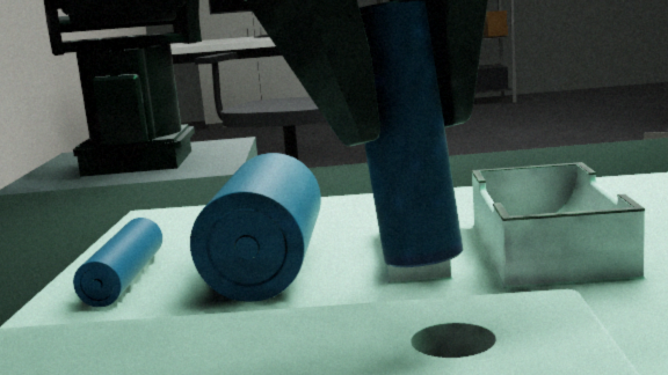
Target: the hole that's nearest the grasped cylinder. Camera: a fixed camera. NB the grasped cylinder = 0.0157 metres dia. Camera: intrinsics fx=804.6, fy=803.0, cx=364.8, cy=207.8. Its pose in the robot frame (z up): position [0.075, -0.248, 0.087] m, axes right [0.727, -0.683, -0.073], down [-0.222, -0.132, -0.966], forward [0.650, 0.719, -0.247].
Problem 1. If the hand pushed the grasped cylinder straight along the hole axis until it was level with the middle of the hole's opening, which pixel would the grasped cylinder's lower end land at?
(428, 337)

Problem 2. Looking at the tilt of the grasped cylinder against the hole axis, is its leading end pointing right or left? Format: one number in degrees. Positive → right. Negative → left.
6

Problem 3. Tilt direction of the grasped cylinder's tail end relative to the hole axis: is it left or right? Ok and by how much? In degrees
6 degrees left

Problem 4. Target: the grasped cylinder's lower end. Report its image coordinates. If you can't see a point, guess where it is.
(424, 257)

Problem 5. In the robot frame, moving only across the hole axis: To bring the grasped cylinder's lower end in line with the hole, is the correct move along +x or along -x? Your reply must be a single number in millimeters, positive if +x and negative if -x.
2.4

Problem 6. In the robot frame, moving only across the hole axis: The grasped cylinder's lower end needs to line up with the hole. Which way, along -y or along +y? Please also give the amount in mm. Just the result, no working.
4.4 mm -y

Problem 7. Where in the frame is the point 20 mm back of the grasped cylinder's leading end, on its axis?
(407, 157)

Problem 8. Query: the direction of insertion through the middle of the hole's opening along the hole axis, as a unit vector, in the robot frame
[0.00, 0.00, -1.00]

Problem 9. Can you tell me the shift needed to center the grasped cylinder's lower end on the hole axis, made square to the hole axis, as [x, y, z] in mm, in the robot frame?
[2.4, -4.4, 0.0]

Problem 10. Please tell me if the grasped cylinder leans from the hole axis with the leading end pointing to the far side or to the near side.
Near side

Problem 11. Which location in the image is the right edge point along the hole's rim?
(495, 337)

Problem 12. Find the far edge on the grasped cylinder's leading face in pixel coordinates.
(424, 249)

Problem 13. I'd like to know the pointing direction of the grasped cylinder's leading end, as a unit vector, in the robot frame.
[0.00, -0.14, -0.99]

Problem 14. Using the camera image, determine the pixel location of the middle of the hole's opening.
(453, 339)

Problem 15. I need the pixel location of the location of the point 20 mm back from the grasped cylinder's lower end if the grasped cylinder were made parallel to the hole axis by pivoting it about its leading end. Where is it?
(418, 158)

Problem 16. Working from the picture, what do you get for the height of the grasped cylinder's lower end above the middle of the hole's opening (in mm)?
17.1

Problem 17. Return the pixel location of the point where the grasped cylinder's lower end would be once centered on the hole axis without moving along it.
(449, 258)
